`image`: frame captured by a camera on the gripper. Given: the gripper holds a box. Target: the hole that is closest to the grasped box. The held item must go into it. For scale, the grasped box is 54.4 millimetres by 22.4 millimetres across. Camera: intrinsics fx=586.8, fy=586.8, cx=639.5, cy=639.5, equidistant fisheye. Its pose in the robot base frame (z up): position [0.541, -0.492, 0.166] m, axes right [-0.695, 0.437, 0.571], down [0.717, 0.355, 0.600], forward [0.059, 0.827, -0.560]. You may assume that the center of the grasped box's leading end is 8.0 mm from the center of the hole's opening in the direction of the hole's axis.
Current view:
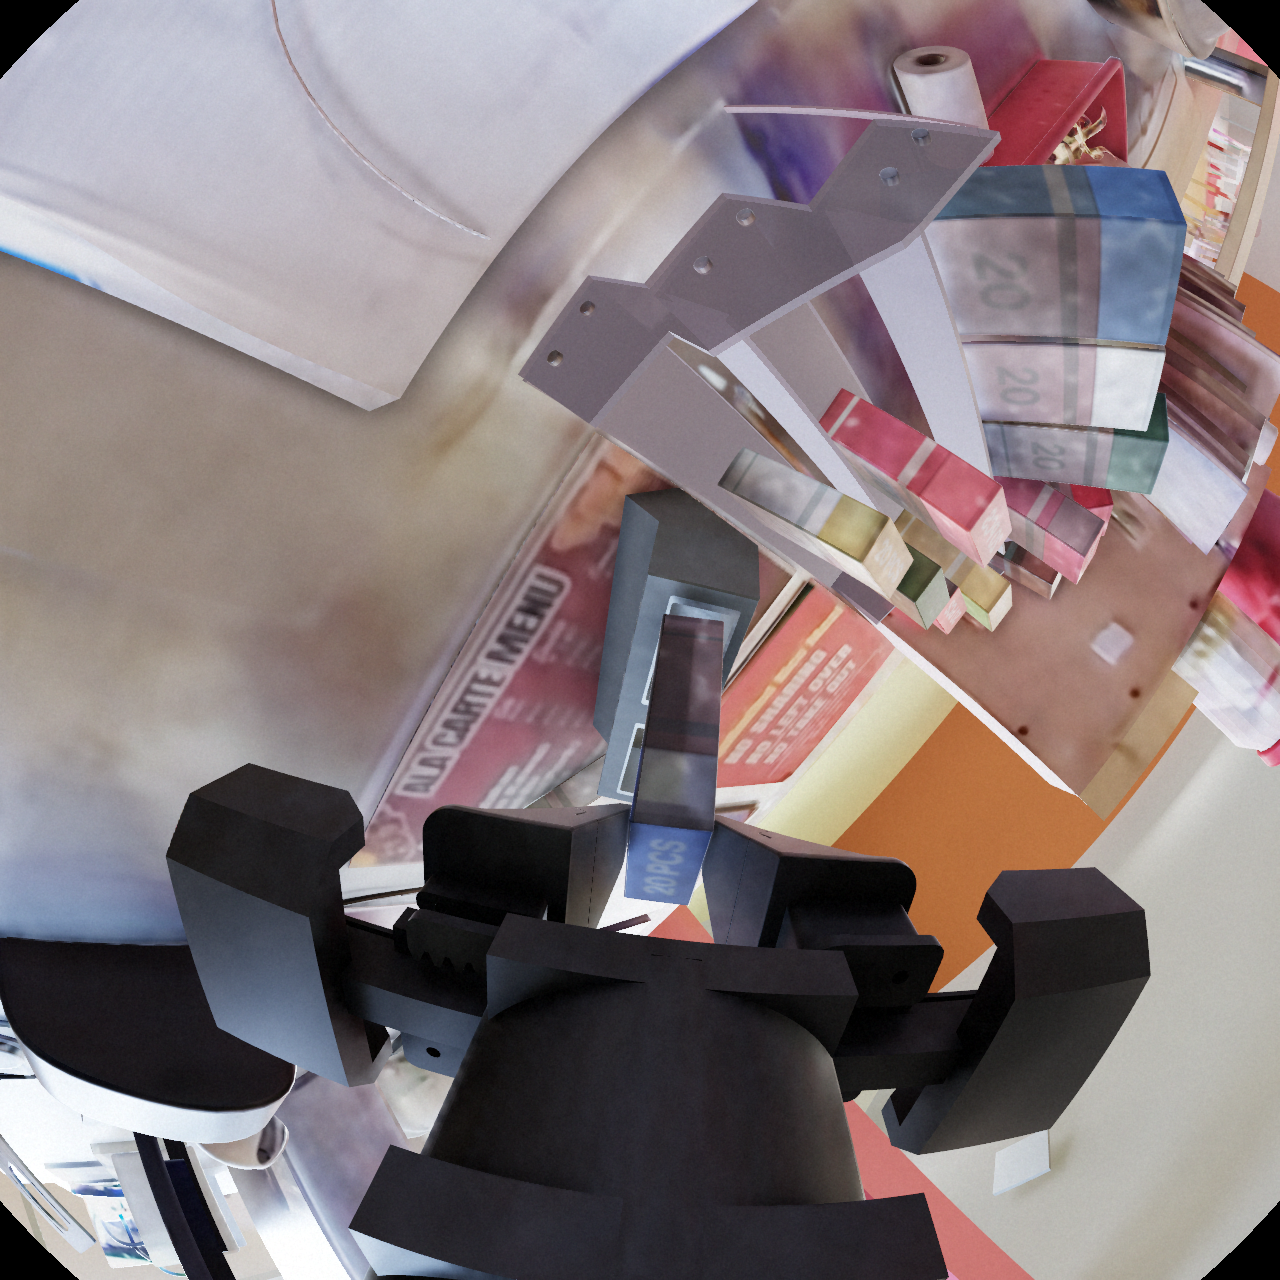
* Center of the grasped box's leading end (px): (685, 669)
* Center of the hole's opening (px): (687, 661)
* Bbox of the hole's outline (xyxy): [645, 602, 735, 711]
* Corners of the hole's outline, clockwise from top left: (672, 602), (735, 617), (699, 711), (645, 699)
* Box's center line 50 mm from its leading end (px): (674, 775)
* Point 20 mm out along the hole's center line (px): (682, 698)
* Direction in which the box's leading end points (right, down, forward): [0.13, -0.67, 0.73]
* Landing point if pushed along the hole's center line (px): (687, 655)

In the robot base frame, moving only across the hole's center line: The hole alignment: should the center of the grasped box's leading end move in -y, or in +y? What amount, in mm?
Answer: +y, 2.7 mm

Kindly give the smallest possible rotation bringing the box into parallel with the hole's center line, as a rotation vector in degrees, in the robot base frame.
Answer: [1, 1, 0]

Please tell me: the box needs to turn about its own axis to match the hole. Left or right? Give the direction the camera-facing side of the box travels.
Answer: Right

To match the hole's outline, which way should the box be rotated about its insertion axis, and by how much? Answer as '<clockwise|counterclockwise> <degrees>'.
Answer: clockwise 7

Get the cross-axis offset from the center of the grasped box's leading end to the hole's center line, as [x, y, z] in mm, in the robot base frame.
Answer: [1.9, 2.7, 0.2]

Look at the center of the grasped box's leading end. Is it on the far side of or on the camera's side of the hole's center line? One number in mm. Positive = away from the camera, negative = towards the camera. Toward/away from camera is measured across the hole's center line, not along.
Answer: -3.3

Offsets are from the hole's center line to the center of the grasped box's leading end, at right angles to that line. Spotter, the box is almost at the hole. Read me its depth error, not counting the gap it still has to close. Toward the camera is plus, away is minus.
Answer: +3.3 mm
